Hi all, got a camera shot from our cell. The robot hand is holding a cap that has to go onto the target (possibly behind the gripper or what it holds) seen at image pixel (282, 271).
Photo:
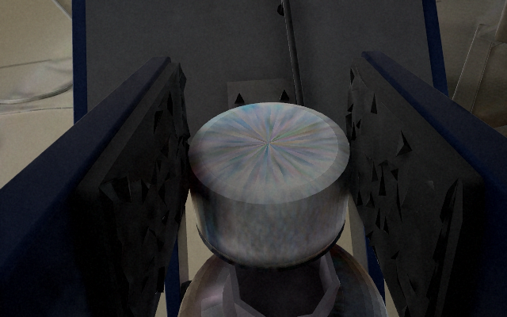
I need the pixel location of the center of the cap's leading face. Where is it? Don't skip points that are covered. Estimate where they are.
(270, 210)
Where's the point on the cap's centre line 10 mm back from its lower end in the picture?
(268, 175)
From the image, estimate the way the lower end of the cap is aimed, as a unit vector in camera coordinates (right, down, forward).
[0.05, 0.76, 0.64]
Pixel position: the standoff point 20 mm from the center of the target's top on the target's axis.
(282, 230)
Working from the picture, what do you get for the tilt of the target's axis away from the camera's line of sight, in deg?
24°
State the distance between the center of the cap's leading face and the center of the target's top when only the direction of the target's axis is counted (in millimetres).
18.1 mm
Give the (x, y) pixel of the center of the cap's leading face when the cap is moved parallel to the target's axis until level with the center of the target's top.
(271, 249)
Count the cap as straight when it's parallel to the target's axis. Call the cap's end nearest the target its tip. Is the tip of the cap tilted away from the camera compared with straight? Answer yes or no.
no
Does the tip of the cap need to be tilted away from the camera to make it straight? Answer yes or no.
yes
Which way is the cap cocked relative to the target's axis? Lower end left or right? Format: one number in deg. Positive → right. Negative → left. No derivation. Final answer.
1
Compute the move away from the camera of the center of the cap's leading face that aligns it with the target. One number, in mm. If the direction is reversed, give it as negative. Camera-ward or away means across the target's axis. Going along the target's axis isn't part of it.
-5.9
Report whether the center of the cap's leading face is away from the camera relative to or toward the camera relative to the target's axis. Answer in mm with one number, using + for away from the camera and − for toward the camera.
5.9
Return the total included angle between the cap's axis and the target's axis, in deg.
11°
